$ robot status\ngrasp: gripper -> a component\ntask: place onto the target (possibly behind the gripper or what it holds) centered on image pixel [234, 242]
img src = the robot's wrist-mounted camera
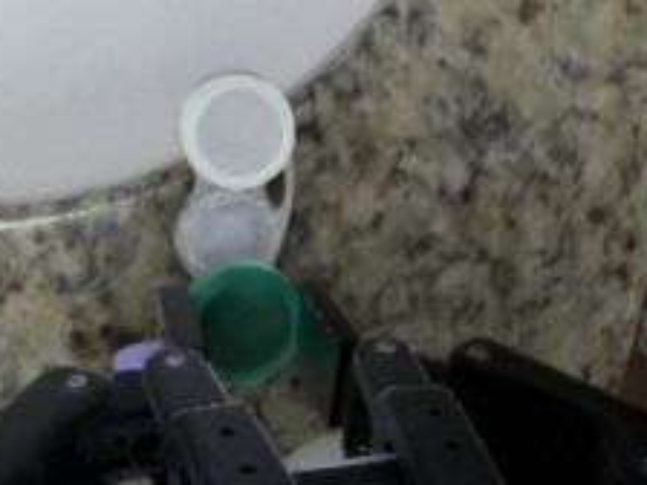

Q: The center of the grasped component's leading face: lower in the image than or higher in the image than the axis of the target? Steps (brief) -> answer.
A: Leading end at (238, 315), target at (234, 242)
Gap along the axis ≈ 20.4 mm
Pushed straight on, it lands at (224, 290)
Its miss has a component of 48.2 px down in the image
Scale that way ≈ 3.43 px/mm
Offset = 48.2 / 3.43 = 14.1 mm
=> lower
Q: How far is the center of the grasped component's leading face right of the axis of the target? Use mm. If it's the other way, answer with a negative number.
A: -2.2
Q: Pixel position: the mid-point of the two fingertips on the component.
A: (238, 315)
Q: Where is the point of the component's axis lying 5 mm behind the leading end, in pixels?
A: (241, 322)
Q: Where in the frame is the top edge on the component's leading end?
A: (241, 257)
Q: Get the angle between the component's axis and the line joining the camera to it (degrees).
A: 24
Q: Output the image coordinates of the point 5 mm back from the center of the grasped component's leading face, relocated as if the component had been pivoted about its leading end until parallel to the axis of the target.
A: (241, 322)
